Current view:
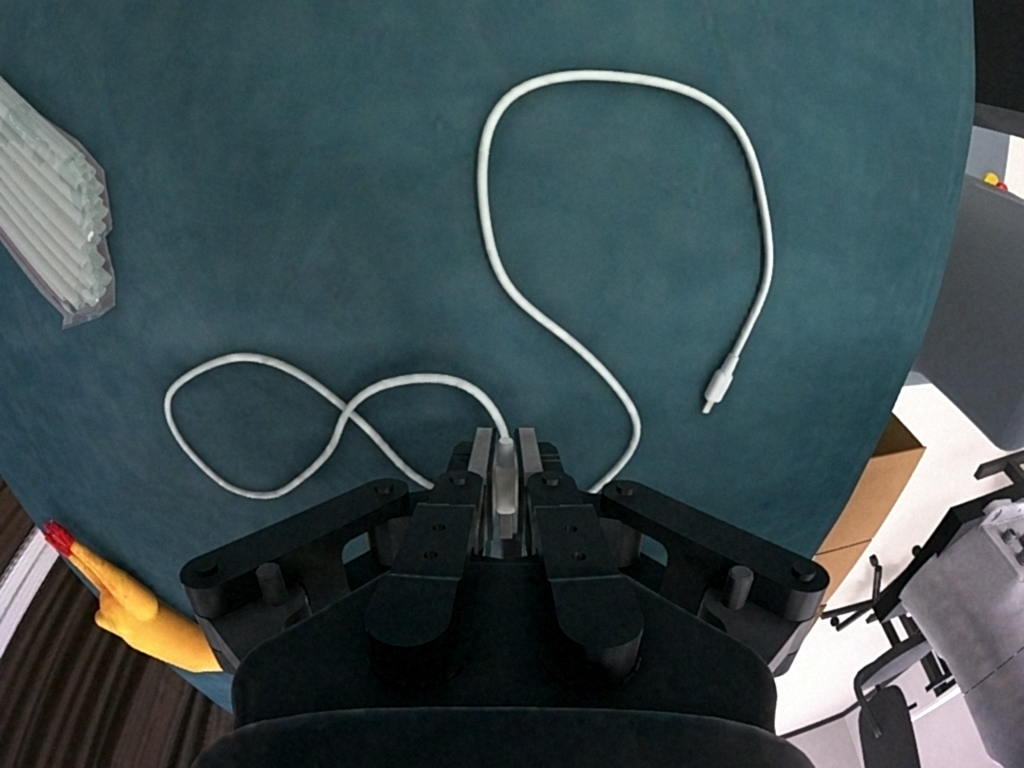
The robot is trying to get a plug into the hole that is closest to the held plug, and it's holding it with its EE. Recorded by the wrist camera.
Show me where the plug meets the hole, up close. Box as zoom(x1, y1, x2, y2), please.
zoom(410, 410, 610, 610)
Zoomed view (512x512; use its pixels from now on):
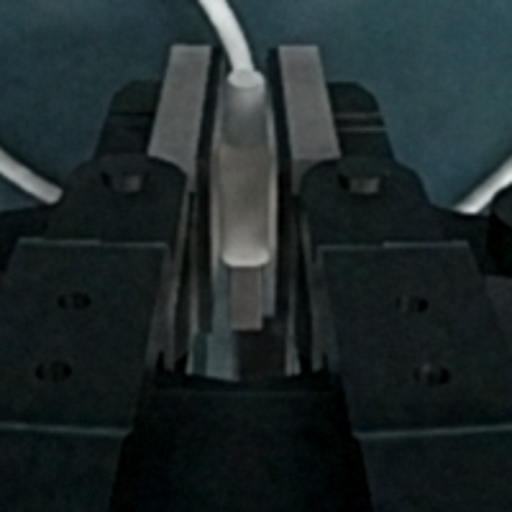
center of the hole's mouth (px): (262, 360)
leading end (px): (244, 297)
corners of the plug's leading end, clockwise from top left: (227, 268), (259, 268), (262, 328), (228, 329)
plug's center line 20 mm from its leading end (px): (244, 186)

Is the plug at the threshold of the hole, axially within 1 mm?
no
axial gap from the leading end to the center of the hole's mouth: 14.3 mm
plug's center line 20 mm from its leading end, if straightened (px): (242, 196)
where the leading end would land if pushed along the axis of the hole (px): (245, 359)

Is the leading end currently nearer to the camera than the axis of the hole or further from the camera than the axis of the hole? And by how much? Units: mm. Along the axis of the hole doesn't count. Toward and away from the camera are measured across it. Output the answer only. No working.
0.1 mm further

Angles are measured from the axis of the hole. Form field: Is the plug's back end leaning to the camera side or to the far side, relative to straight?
The back end leans 5.5° to the far side.

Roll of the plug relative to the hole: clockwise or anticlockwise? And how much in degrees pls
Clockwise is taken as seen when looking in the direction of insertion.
0.4° anticlockwise
